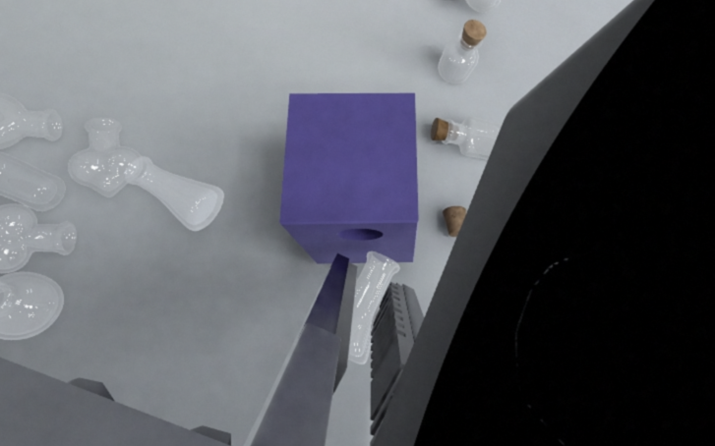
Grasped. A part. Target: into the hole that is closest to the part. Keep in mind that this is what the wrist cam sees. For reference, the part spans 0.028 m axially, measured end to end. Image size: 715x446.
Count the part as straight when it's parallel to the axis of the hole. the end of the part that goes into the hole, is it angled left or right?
right

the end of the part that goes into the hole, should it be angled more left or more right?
left

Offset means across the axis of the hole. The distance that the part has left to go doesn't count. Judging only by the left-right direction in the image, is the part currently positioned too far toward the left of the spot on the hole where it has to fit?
No

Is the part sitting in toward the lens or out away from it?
out

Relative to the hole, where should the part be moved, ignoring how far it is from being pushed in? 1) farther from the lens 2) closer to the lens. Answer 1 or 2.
2

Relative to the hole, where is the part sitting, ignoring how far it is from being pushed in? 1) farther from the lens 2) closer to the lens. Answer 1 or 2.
1

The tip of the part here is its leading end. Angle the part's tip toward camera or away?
toward

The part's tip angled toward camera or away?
away

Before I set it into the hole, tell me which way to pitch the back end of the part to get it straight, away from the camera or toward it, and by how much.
Away from the camera by 3°
